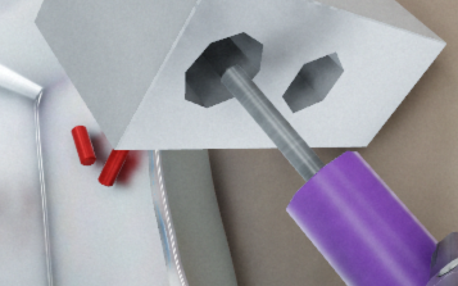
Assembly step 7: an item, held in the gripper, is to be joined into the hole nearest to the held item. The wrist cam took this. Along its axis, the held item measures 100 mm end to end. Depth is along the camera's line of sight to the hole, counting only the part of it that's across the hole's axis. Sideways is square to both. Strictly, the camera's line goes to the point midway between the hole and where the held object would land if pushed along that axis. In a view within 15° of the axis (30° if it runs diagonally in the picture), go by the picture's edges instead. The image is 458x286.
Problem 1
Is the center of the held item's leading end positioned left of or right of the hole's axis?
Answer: Right
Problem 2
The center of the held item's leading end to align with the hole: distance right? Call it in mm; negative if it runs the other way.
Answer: -0.8
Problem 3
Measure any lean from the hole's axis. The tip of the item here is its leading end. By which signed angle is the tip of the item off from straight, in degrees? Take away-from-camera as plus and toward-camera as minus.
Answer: -12°
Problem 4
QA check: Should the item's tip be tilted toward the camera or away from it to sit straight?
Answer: The tip should be tilted 12° away from the camera.
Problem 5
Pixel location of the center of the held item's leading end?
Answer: [228, 71]
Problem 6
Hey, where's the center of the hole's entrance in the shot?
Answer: [224, 71]
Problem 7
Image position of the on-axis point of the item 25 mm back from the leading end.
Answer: [291, 144]
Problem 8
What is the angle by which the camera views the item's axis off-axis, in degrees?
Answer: 66
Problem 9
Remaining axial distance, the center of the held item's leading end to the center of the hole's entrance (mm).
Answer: 1.1 mm
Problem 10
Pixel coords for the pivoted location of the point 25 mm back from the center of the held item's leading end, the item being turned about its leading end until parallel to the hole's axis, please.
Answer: [286, 138]
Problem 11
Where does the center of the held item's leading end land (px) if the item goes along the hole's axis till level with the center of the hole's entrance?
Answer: [226, 68]
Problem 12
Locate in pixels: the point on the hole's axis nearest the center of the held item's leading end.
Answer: [227, 74]
